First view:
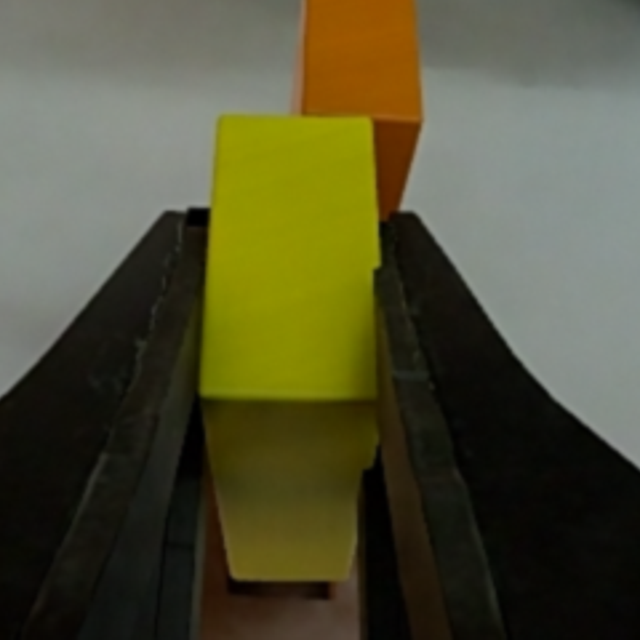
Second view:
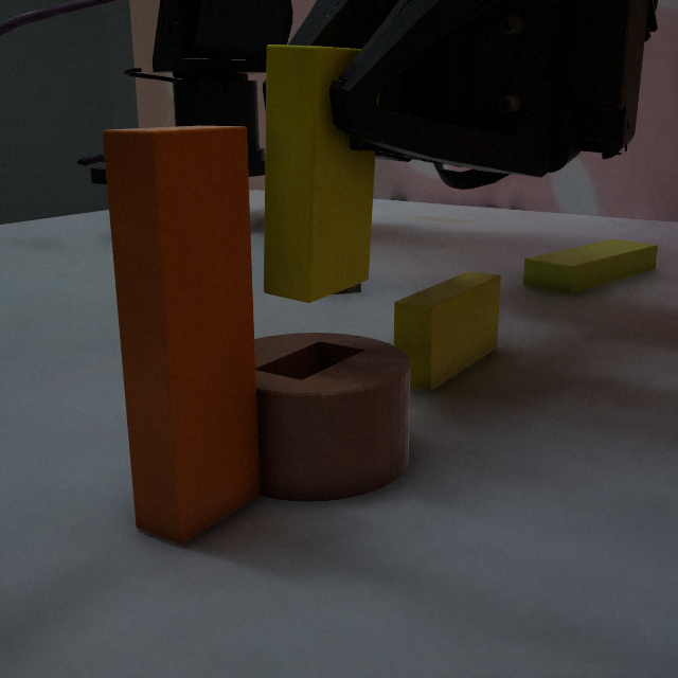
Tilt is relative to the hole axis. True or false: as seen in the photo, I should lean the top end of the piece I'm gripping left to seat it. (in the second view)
True
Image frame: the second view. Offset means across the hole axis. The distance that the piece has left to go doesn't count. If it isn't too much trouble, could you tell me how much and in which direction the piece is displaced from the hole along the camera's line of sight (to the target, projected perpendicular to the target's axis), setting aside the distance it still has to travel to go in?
2 mm away from the camera
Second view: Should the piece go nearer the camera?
Yes
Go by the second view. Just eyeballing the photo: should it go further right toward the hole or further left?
It should go further left.
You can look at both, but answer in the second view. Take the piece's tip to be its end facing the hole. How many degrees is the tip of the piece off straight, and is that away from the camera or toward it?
3°, away from the camera
